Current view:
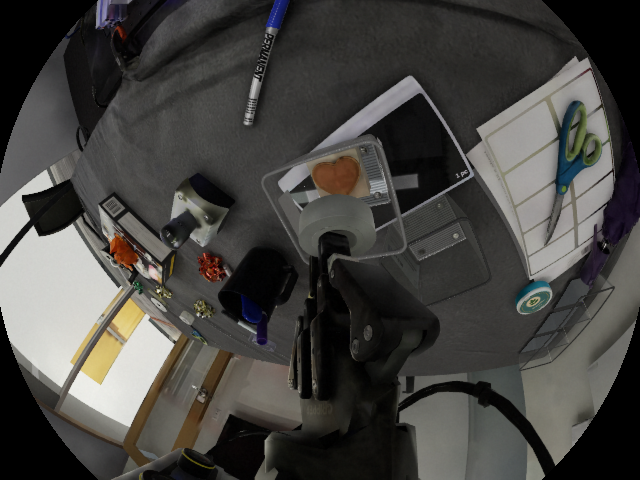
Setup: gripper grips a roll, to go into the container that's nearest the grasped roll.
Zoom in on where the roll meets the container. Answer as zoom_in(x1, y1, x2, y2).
zoom_in(200, 50, 470, 320)
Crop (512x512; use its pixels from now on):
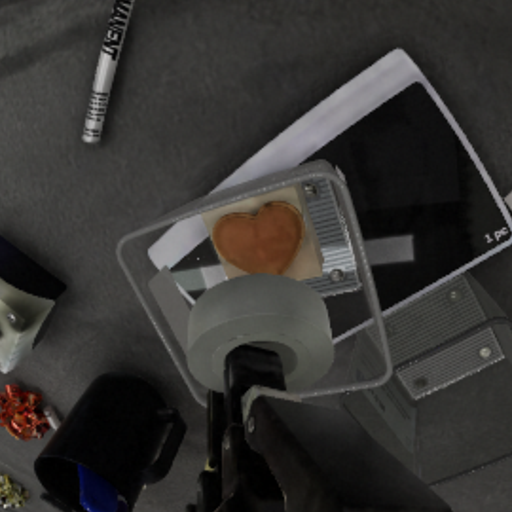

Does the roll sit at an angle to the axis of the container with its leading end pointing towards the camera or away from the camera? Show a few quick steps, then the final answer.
Leading end at [258, 322]
10 mm back along its center line: [259, 343]
If it were straight, that would be at [253, 337]
The difference has a component of 4.8 px away from the camera
At about 2.14 px/mm, that's 4.8 / 2.14 = 2.2 mm
Its back end leans asin(2.2 / 10) = 13° that way, so its leading end points towards the camera
Final answer: Towards

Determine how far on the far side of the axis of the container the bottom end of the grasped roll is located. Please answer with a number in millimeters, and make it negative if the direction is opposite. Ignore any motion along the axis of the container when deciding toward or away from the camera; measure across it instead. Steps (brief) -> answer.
Leading end at [258, 322], container at [257, 313]
Gap along the axis ≈ 11.8 mm
Pushed straight in, it lands at [263, 307]
Its miss has a component of 8.0 px towards the camera
Scale that way ≈ 2.02 px/mm
Offset = 8.0 / 2.02 = 4.0 mm
Final answer: -4.0

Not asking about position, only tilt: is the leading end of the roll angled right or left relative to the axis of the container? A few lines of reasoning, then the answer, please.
Leading end at [258, 322]
10 mm back along its center line: [259, 343]
If it were straight, that would be at [253, 337]
The difference has a component of 7.9 px right
At about 2.68 px/mm, that's 7.9 / 2.68 = 2.9 mm
Its back end leans asin(2.9 / 10) = 17° that way, so its leading end points left
Final answer: Left
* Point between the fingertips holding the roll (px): [242, 374]
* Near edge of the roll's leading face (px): [280, 274]
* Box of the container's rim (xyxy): [113, 172, 390, 408]
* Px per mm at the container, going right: 2.4
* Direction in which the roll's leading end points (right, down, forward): [-0.01, -0.83, 0.56]
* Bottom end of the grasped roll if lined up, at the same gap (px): [251, 329]
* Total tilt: 22 deg
